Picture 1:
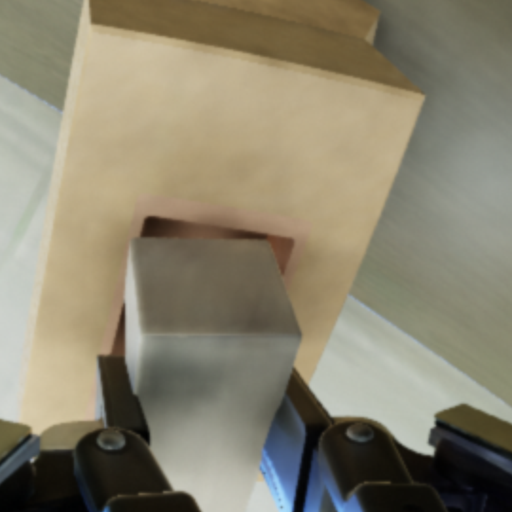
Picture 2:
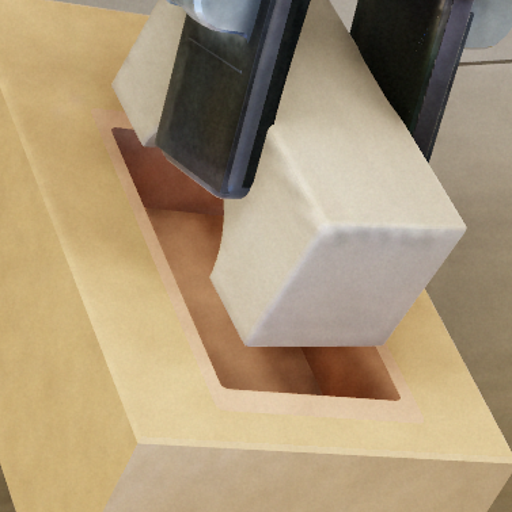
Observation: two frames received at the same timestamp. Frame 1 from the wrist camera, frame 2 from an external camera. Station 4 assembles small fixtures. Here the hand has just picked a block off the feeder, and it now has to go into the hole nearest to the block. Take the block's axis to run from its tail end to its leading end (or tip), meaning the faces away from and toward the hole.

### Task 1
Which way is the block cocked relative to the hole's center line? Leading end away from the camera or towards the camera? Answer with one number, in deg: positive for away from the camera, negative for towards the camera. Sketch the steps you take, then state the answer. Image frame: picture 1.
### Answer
Leading end at [182, 346]
20 mm back along its center line: [194, 413]
If it were straight, that would be at [193, 407]
The difference has a component of 6.0 px away from the camera
At about 3.44 px/mm, that's 6.0 / 3.44 = 1.7 mm
Its tail end leans asin(1.7 / 20) = 5° that way, so its leading end points towards the camera
=> -5
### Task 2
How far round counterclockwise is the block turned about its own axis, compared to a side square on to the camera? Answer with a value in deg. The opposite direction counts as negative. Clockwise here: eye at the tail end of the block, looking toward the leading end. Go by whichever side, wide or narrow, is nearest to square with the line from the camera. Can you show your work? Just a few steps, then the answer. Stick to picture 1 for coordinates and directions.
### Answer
Across its leading end, its midline runs from [118, 346] to [244, 346]
Square to the camera, that would run from [119, 358] to [245, 335]
So it's rolled about 15° clockwise
=> -15
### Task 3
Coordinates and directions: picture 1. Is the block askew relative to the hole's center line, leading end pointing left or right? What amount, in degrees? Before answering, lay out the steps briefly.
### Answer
Leading end at [182, 346]
20 mm back along its center line: [194, 413]
If it were straight, that would be at [193, 407]
The difference has a component of 0.3 px right
At about 4.83 px/mm, that's 0.3 / 4.83 = 0.1 mm
Its tail end leans asin(0.1 / 20) = 0° that way
=> 0 deg
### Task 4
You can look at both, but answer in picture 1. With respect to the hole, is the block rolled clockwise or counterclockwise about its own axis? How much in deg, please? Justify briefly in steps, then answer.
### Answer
Across its leading end, its midline runs from [118, 346] to [244, 346]
Matched to the hole, that would run from [119, 340] to [242, 352]
So it's rolled about 8° counterclockwise
=> 8 deg counterclockwise
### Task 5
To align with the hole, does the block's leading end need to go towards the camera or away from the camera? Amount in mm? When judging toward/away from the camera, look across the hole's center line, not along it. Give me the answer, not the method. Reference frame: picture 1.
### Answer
5.1 mm away
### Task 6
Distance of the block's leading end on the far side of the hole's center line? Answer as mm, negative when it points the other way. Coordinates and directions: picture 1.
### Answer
-5.1
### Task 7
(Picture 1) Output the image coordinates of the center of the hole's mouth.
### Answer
[185, 346]
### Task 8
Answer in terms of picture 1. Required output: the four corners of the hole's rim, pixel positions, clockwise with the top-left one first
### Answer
[145, 214], [296, 238], [216, 448], [89, 435]
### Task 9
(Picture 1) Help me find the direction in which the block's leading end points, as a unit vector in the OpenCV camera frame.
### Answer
[-0.05, -0.62, 0.78]
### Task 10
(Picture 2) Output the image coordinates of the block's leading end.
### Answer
[243, 213]
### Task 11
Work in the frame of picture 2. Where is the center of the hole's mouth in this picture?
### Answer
[251, 259]
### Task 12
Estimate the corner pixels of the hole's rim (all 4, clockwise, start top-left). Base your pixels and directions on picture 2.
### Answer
[109, 126], [276, 147], [402, 401], [221, 388]
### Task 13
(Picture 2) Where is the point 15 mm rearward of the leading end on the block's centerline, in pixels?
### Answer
[282, 151]
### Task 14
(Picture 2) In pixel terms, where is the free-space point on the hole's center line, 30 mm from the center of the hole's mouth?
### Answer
[321, 124]
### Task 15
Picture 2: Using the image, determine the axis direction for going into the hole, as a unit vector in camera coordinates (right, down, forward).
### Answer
[-0.38, 0.73, 0.57]
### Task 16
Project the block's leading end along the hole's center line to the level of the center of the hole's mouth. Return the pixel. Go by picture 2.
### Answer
[229, 240]
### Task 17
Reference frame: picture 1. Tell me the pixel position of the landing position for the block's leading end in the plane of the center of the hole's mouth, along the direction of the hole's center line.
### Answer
[179, 330]
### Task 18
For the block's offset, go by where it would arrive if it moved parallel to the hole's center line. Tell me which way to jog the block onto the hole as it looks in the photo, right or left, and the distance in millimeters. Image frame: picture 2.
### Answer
Right, 4.7 millimeters
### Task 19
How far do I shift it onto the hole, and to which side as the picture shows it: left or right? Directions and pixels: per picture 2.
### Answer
4.7 mm to the right
